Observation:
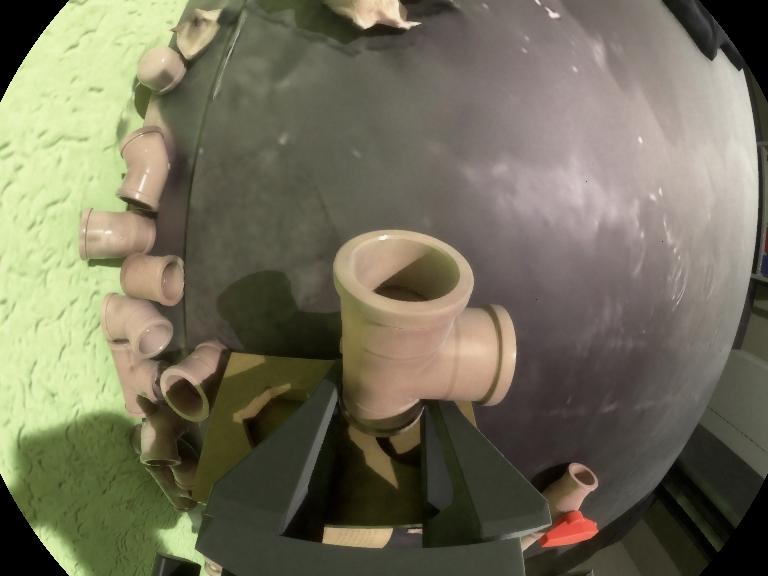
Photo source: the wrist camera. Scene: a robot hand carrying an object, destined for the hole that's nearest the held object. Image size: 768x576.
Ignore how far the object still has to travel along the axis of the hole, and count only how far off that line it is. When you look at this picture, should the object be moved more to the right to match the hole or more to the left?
right
